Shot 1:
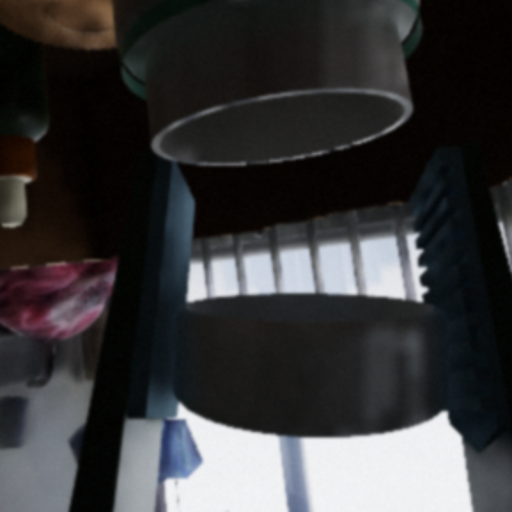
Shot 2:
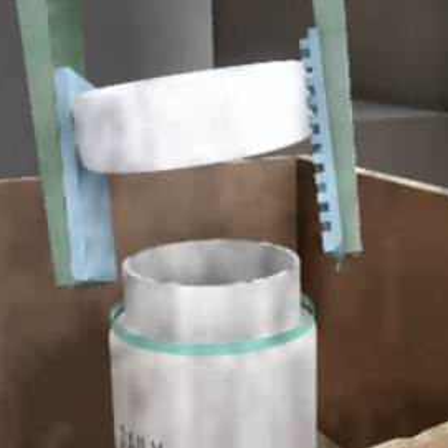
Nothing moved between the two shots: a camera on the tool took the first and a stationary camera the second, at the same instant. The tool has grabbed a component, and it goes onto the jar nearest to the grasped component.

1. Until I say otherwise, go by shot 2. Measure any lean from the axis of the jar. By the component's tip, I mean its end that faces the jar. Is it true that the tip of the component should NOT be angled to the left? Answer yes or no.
no
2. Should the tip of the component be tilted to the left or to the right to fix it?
The tip should be tilted to the left.
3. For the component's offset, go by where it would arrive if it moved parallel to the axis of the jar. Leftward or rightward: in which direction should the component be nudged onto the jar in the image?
Rightward
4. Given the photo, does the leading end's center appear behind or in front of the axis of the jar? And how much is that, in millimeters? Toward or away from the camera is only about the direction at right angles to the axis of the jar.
In front, 16 mm
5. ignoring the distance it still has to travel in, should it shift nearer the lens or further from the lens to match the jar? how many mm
further from the lens, 16 mm
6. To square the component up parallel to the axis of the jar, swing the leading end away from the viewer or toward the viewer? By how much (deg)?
Away, 1°
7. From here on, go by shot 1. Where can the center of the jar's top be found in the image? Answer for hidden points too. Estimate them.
(281, 135)
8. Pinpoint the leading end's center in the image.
(306, 304)
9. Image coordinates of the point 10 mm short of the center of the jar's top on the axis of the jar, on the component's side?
(289, 194)
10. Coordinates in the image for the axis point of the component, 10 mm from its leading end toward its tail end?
(307, 358)
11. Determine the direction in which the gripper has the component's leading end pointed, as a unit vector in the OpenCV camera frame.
[0.00, -0.99, 0.13]
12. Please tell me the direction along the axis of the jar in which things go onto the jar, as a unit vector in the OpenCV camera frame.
[-0.13, -0.98, 0.15]
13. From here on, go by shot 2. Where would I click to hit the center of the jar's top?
(211, 260)
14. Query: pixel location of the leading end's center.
(200, 149)
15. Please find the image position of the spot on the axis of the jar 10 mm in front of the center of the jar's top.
(210, 220)
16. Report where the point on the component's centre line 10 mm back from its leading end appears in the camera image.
(192, 103)
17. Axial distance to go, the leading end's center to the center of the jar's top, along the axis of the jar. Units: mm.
29 mm
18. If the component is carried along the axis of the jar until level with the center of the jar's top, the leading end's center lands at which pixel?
(204, 279)
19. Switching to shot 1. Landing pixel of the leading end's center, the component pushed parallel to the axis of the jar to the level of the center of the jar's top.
(285, 155)
